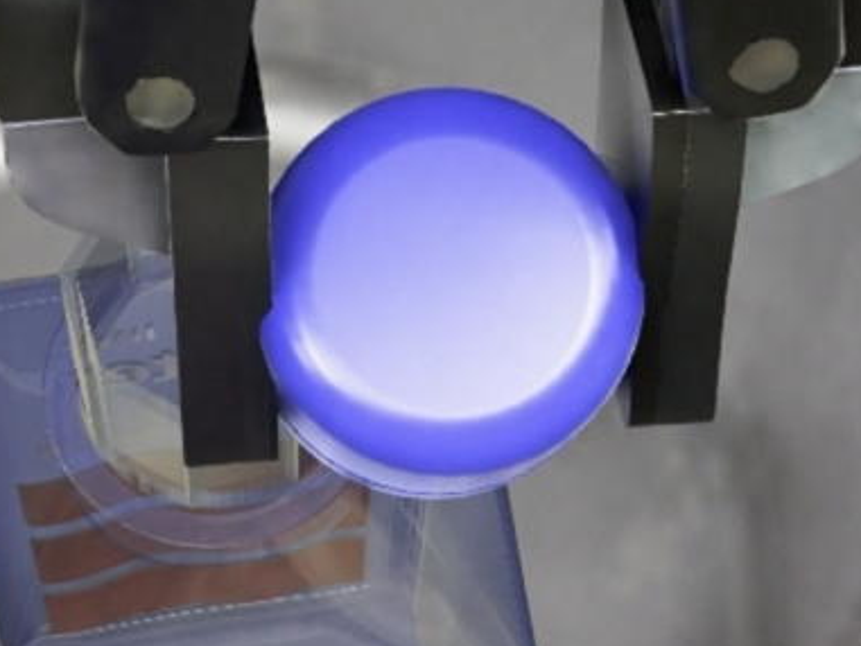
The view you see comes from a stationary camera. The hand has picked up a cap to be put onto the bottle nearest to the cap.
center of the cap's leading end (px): (432, 312)
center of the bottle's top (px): (207, 289)
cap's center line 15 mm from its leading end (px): (444, 287)
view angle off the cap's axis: 8°
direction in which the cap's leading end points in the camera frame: [-0.05, 0.14, 0.99]
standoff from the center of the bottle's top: 8 mm
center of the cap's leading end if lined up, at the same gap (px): (204, 250)
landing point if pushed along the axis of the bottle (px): (428, 349)
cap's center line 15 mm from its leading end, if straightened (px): (440, 234)
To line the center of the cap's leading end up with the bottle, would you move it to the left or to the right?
left
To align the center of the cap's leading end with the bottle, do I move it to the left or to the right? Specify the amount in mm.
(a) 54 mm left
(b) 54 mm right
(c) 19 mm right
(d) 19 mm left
d
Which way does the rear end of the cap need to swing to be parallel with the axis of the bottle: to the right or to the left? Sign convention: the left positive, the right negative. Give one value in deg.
1
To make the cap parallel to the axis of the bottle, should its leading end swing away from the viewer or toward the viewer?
toward
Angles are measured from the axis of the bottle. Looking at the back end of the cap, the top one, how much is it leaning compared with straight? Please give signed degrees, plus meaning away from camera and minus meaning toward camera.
-17°
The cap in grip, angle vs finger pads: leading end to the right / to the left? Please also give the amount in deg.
1° right
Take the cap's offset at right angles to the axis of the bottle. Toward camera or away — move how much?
5 mm away from the camera.
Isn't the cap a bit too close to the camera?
Yes
